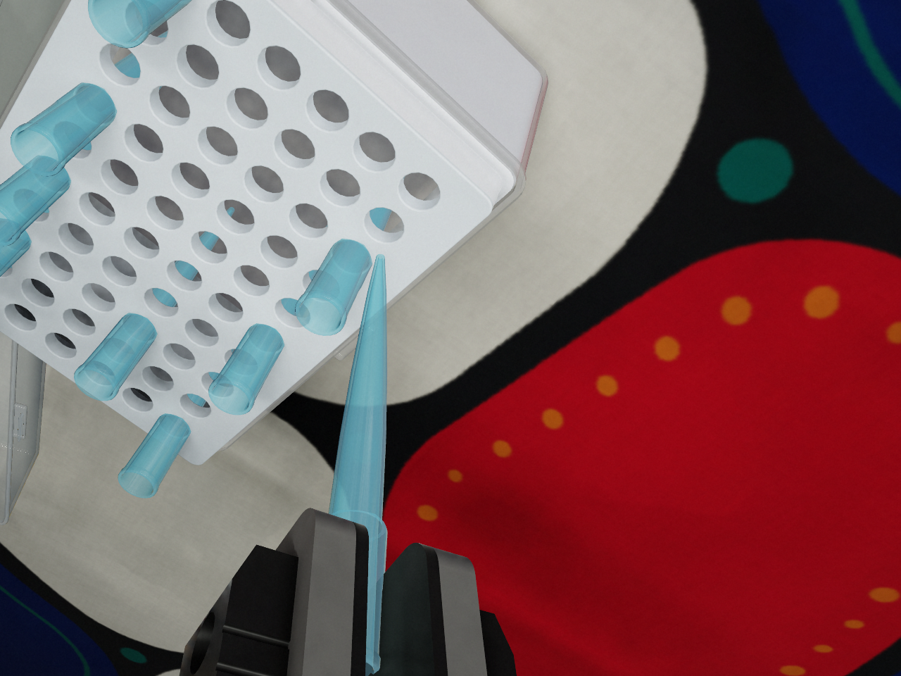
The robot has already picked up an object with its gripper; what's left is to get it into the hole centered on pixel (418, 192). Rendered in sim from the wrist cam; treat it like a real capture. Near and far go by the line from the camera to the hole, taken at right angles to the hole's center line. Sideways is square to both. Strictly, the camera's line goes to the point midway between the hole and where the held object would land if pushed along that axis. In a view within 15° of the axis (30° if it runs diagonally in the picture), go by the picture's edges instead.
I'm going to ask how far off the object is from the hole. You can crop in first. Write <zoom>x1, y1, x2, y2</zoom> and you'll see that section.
<zoom>160, 120, 500, 460</zoom>
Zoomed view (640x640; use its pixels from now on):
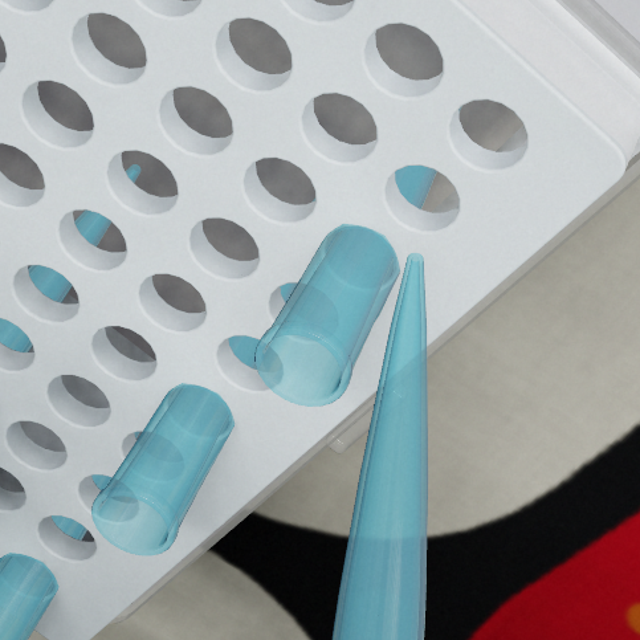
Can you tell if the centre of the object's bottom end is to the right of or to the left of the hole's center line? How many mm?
1.1 mm left
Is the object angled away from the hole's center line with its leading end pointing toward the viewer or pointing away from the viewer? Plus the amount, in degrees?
4° toward
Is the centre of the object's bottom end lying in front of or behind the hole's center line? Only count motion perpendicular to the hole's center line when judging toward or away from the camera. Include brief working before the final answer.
Leading end at (415, 258), hole at (487, 136)
Gap along the axis ≈ 15.1 mm
Pushed straight in, it lands at (456, 174)
Its miss has a component of 47.7 px away from the viewer
Scale that way ≈ 8.73 px/mm
Offset = 47.7 / 8.73 = 5.5 mm
Answer: Behind
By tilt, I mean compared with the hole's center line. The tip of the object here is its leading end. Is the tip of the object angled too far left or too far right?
Too far left
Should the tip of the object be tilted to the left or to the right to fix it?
The tip should be tilted to the right.
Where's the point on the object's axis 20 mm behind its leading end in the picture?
(399, 423)
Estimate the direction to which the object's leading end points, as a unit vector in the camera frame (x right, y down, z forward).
[0.01, -0.74, 0.67]
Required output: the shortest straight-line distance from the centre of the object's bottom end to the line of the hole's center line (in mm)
5.6
